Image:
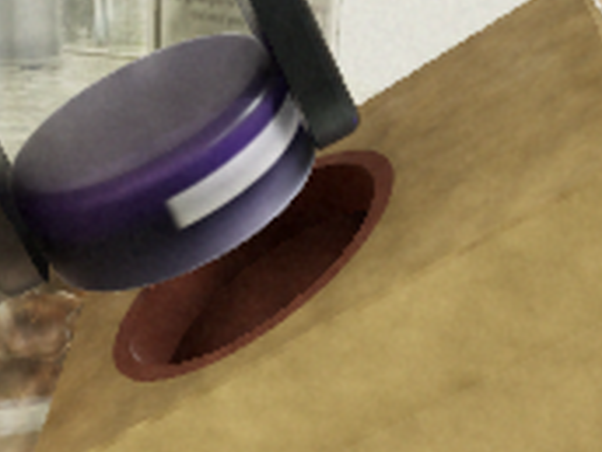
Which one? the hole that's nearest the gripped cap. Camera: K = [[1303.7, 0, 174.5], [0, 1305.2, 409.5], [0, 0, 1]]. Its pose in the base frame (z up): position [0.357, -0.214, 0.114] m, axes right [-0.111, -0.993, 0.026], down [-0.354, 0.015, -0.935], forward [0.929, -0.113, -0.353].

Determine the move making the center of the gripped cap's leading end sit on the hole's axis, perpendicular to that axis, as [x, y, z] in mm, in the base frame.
[0.8, -1.6, 1.4]
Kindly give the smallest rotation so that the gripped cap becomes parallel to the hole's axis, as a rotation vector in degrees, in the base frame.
[-9, 5, -5]
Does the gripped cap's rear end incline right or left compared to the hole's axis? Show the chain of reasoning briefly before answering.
Leading end at (182, 202)
10 mm back along its center line: (150, 141)
If it were straight, that would be at (138, 146)
The difference has a component of 12.1 px right
At about 7.51 px/mm, that's 12.1 / 7.51 = 1.6 mm
Its rear end leans asin(1.6 / 10) = 9° that way, so its leading end points left
So: right
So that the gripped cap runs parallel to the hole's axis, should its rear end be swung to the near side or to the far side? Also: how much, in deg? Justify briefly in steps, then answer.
If it were straight, the gripped cap would be seen about 73° from end-on
It's seen about 65° from end-on
Its rear end leans 73 - 65 = 8° to the near side, so its leading end points to the far side
So: far side, 8 deg
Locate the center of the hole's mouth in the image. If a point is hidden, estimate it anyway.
(247, 261)
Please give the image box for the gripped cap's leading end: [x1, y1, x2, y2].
[54, 119, 317, 295]
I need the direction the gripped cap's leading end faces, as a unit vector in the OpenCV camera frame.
[0.43, 0.73, 0.53]
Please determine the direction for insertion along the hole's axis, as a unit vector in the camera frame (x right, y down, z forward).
[0.59, 0.69, 0.41]
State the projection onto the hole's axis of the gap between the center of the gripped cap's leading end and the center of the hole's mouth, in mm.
12.9 mm
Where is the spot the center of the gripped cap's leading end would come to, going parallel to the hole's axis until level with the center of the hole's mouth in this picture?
(236, 272)
